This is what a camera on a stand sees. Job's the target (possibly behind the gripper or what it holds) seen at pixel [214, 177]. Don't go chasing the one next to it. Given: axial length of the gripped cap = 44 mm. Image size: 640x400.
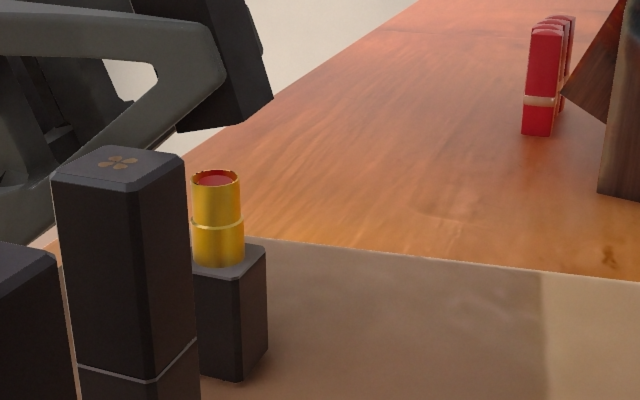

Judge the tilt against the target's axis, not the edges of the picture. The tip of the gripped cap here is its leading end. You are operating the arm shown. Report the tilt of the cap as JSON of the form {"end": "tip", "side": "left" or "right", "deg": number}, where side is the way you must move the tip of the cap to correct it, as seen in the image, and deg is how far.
{"end": "tip", "side": "left", "deg": 15.2}
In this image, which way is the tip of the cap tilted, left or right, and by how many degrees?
Right, 15.2 degrees
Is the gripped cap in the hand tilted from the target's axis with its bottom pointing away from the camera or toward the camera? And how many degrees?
Toward, 3.3°
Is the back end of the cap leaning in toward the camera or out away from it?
away
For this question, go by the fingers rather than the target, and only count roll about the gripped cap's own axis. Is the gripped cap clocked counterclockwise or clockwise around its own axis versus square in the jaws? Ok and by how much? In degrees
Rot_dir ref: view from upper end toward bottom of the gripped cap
Clockwise, 2.4°
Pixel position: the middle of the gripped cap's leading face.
(226, 115)
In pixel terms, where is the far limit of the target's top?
(214, 169)
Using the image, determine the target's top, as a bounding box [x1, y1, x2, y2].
[190, 169, 238, 186]
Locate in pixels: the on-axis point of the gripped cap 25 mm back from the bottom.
(194, 20)
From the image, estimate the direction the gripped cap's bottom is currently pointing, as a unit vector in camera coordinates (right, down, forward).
[0.27, 0.90, 0.36]
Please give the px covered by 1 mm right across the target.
3.8
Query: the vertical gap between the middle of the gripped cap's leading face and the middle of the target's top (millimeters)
17.3 mm
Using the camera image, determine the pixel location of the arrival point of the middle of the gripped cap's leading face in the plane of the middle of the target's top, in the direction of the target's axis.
(228, 177)
